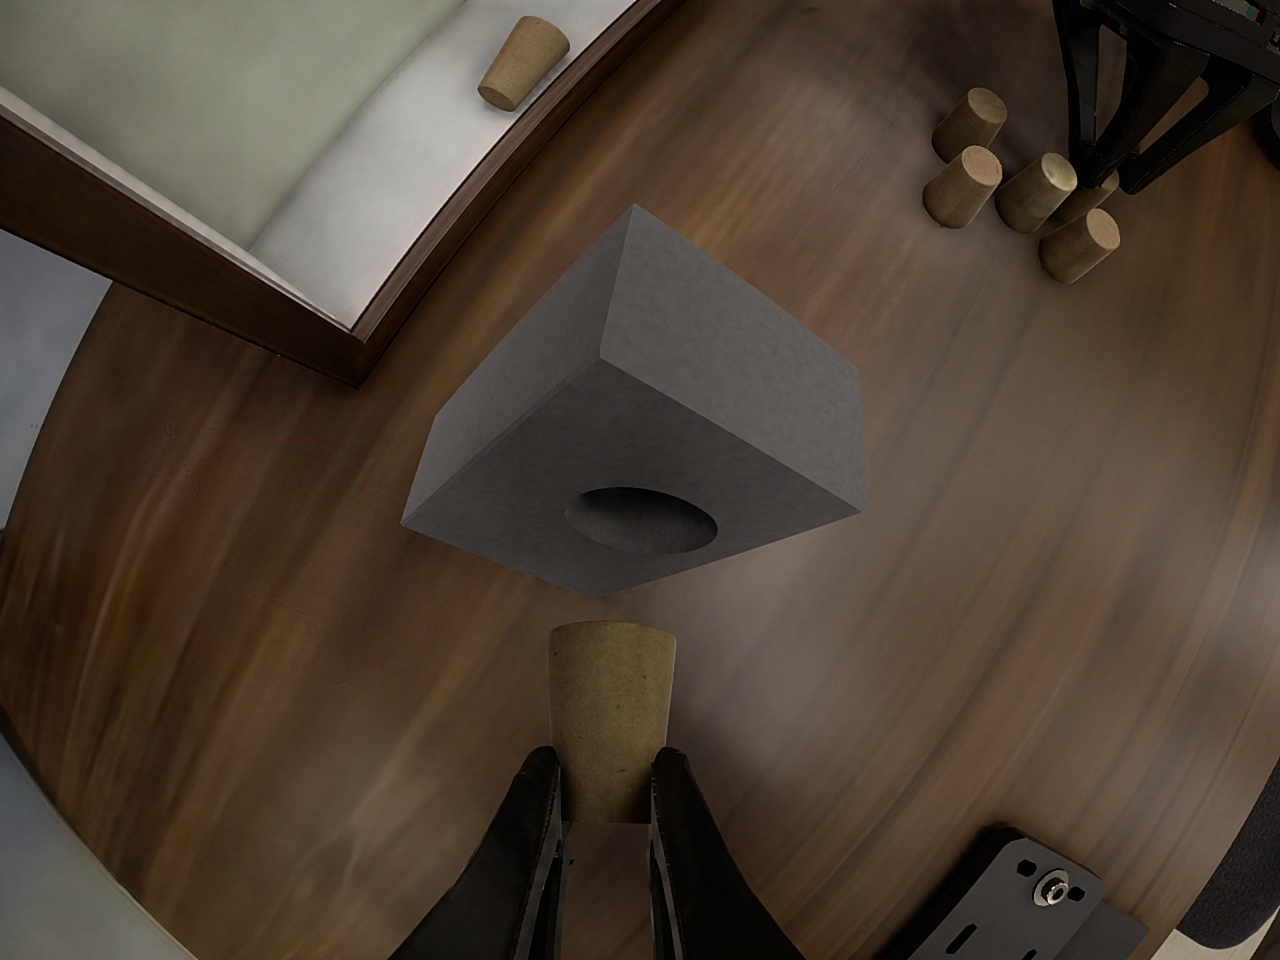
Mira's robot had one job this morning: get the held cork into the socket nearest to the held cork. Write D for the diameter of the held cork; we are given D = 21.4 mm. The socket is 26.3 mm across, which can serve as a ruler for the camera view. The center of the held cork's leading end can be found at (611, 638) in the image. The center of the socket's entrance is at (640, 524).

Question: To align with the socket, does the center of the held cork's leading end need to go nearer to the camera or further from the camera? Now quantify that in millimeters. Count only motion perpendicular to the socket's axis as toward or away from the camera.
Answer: 4.5 mm nearer

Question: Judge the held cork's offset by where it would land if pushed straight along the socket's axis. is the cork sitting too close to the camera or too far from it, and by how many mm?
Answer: too far from the camera, 4.5 mm

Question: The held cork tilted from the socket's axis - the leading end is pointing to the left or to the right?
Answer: left

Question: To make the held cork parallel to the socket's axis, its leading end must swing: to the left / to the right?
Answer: right

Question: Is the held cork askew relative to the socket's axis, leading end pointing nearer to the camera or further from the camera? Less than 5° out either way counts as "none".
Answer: none

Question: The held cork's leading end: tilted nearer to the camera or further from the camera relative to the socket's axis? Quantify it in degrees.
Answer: 2° further
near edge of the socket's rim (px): (646, 489)
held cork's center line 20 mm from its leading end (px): (607, 758)
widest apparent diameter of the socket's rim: 153 px
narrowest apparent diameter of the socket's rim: 64 px
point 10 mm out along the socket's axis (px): (632, 578)
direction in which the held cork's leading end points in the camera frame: [0.02, -0.87, 0.50]
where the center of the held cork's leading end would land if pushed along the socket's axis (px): (627, 532)
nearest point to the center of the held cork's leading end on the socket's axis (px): (624, 633)
